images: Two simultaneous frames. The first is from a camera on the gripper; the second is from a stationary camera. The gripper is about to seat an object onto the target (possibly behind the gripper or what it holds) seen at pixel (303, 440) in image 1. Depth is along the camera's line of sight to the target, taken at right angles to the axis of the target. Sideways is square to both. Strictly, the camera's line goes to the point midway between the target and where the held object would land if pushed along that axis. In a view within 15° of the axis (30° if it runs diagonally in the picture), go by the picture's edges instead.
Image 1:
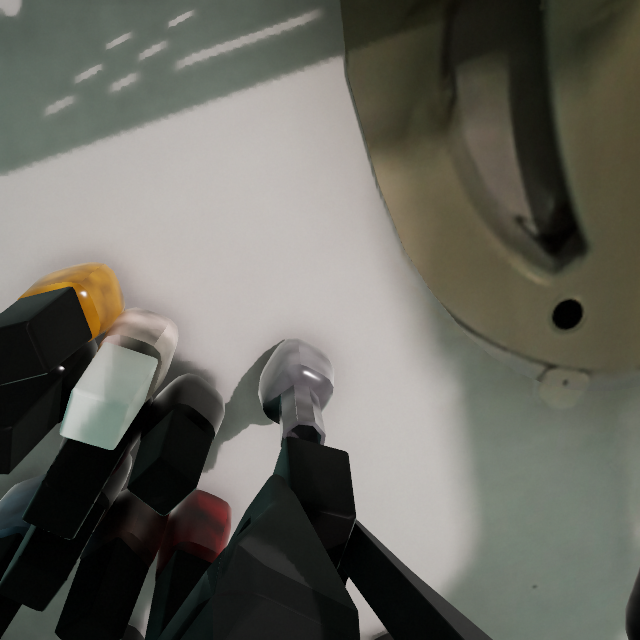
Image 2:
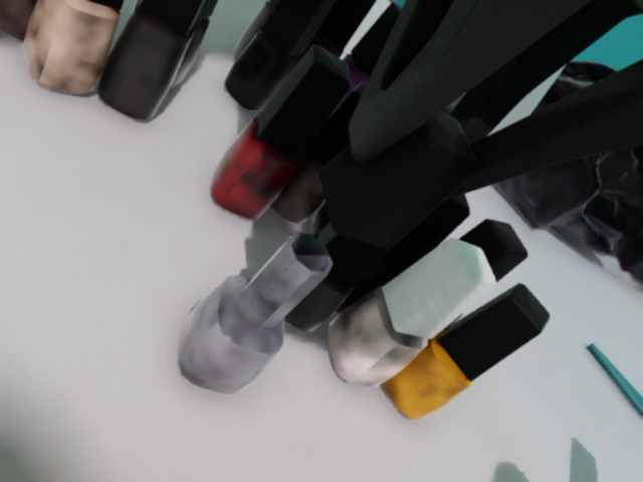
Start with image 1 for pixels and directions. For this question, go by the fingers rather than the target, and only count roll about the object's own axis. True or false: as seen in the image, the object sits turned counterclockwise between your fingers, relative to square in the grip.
True
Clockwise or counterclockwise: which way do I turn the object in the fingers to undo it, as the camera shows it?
clockwise
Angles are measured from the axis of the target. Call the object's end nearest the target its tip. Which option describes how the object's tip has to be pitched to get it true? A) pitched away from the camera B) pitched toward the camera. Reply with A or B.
B
